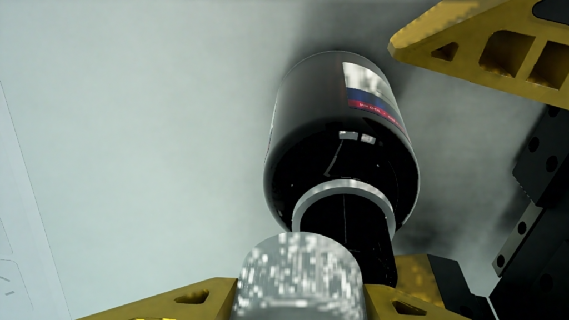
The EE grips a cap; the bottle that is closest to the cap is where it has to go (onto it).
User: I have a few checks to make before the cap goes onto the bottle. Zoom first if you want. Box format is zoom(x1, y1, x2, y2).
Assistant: zoom(180, 10, 490, 320)
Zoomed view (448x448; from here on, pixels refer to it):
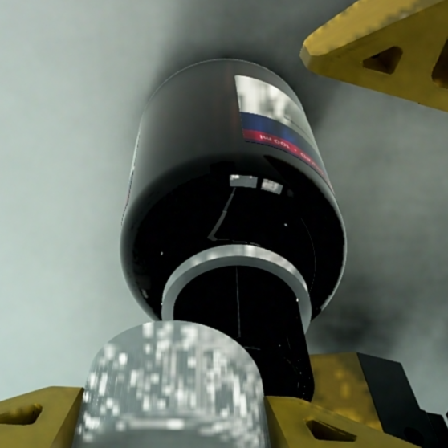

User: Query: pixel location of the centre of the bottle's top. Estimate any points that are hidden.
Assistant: (241, 389)

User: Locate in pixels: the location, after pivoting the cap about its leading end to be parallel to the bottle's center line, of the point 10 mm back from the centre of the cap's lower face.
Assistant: (171, 445)

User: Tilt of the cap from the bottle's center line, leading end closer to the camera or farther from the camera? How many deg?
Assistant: Farther, 6 degrees

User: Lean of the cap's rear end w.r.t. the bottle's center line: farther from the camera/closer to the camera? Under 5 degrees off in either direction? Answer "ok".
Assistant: Closer

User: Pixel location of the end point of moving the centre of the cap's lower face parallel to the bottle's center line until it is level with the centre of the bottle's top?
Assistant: (174, 374)

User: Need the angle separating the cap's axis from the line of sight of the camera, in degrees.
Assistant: 42 degrees

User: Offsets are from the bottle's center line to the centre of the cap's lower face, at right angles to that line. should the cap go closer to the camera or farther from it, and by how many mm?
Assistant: farther from the camera, 3.6 mm

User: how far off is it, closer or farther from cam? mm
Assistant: closer, 3.6 mm

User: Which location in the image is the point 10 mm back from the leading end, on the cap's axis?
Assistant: (171, 440)

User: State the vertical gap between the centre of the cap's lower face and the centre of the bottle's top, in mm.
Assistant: 3.6 mm
